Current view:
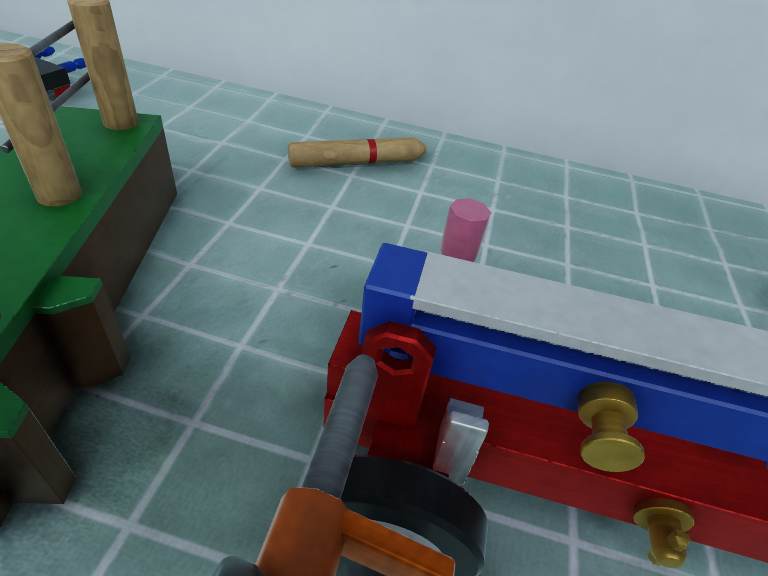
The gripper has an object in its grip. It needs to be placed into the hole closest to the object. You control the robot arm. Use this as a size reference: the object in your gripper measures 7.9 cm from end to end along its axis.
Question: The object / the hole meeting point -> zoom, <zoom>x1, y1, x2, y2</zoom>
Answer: <zoom>280, 290, 530, 540</zoom>
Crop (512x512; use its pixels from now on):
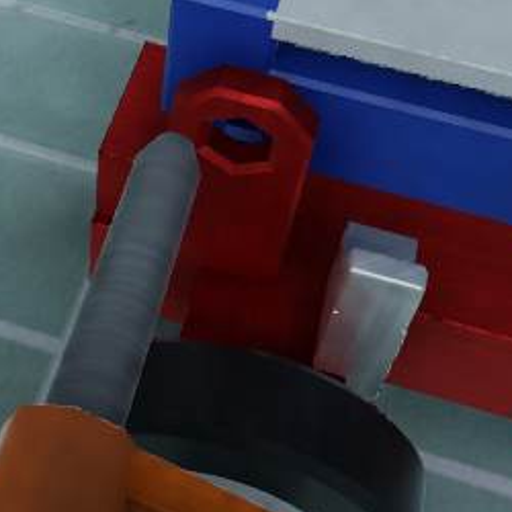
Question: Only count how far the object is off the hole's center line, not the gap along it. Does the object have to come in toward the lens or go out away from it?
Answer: out
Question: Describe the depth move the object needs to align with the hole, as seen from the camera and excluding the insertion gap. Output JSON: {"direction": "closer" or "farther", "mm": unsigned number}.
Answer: {"direction": "farther", "mm": 6.0}
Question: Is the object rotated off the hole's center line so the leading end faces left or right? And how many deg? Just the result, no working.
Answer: left, 1°
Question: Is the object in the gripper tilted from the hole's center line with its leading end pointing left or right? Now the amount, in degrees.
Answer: left, 1°
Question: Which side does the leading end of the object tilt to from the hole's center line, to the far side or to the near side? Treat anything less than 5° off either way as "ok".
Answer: ok
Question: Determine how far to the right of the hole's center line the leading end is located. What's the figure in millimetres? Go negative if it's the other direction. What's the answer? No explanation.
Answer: -7.4
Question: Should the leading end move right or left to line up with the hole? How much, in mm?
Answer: right, 7.4 mm
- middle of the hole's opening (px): (237, 147)
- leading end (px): (176, 143)
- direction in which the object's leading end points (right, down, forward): [0.23, -0.64, 0.74]
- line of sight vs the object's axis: 51°
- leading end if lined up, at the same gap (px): (224, 191)
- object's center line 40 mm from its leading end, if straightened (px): (60, 468)
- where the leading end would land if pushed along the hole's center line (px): (191, 100)
